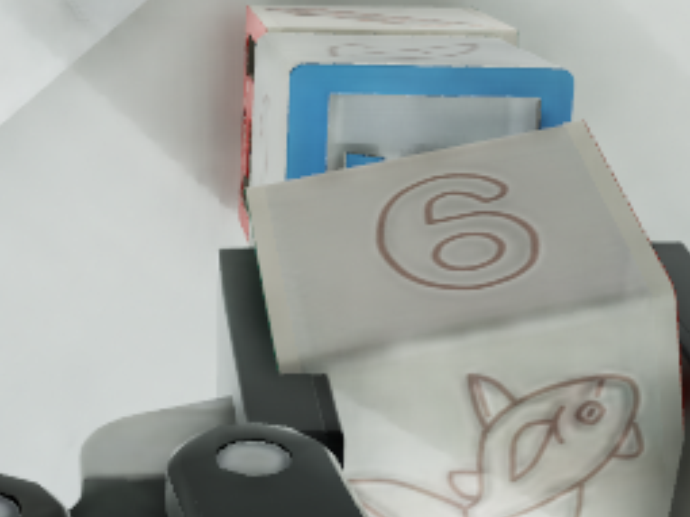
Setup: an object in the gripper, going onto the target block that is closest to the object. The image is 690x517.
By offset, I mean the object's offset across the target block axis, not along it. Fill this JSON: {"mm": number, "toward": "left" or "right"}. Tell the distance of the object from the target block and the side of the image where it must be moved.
{"mm": 4.3, "toward": "right"}
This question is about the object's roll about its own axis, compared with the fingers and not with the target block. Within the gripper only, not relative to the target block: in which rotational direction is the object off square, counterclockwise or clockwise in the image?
Counterclockwise
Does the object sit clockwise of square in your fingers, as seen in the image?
No
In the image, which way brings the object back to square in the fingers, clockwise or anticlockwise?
clockwise
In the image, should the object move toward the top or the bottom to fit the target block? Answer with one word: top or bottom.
top
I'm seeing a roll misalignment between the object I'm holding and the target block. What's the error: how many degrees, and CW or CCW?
14° CCW
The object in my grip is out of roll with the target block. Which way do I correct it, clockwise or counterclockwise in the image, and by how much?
Clockwise, by 14°.
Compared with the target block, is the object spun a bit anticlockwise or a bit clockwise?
anticlockwise
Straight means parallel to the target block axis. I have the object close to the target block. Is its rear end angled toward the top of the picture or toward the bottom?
Bottom
